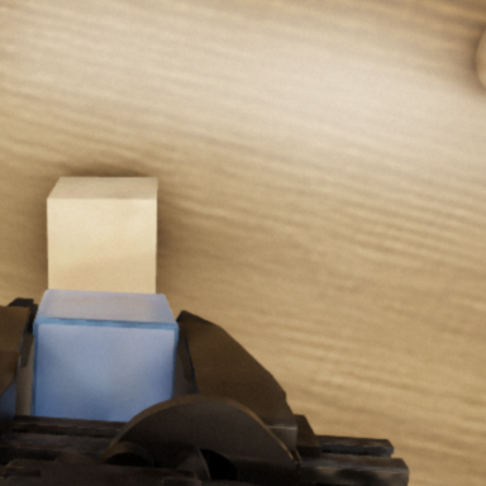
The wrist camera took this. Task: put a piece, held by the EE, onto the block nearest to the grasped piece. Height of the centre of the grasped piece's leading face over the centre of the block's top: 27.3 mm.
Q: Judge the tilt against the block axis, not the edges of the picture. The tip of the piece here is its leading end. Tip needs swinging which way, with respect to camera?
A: Toward the camera.

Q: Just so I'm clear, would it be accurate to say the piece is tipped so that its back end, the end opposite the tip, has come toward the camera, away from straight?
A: Yes

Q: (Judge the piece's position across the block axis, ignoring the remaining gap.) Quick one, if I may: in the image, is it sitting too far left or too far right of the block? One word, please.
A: right

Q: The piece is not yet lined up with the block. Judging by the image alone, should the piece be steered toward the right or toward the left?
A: Toward the left

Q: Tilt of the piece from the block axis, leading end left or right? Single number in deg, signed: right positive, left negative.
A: -3

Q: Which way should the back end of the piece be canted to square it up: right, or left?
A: It should be canted left.

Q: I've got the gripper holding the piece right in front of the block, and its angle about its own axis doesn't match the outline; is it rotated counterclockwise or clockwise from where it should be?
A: It's rotated 2° clockwise from where it should be.

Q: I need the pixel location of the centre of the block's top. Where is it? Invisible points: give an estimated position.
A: (101, 307)

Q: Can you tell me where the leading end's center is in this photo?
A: (101, 352)

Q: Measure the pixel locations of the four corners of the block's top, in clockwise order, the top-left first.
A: (46, 197), (157, 199), (154, 411), (49, 407)

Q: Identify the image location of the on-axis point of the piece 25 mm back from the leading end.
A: (102, 385)

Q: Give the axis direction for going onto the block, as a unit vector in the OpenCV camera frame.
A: [0.09, -0.23, 0.97]

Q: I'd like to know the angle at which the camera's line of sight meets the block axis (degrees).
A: 22°

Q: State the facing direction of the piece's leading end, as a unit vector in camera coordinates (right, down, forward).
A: [0.02, -0.07, 1.00]

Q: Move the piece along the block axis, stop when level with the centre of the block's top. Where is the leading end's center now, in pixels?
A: (108, 309)

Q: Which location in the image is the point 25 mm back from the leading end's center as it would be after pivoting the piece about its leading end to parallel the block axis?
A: (93, 403)

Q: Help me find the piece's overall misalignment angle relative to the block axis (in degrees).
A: 10°
